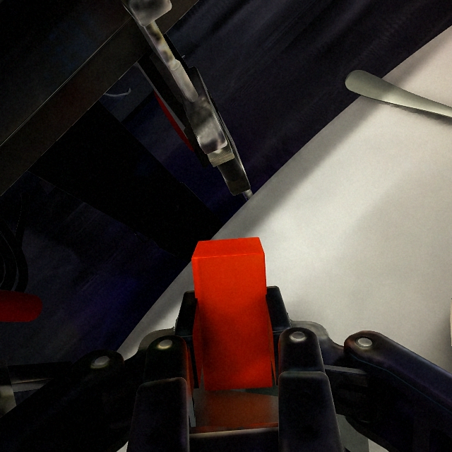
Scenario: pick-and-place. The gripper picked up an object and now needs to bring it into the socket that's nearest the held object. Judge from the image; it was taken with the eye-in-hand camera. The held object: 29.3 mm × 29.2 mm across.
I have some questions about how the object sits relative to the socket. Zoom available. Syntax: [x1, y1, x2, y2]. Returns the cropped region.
[70, 192, 330, 452]
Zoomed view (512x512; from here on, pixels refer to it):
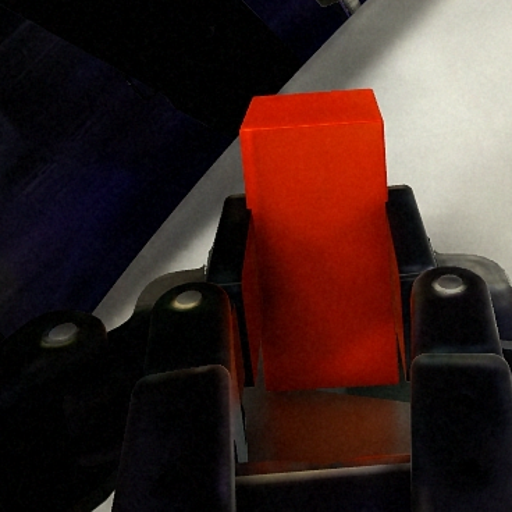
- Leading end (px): [331, 349]
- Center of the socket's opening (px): [387, 359]
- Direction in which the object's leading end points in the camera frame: [0.08, 0.98, 0.19]
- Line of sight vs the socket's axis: 59°
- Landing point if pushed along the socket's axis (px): [331, 356]
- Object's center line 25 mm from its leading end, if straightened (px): [324, 249]

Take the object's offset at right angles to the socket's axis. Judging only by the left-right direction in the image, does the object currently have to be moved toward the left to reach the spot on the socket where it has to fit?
No

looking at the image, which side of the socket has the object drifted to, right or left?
left

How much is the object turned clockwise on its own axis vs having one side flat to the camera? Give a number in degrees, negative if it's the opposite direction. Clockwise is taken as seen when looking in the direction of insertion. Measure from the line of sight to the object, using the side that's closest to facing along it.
2

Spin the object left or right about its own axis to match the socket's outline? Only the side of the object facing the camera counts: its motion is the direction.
Left

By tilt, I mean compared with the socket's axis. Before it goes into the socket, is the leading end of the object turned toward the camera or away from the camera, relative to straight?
away

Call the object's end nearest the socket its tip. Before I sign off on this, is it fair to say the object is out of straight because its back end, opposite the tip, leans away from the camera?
No
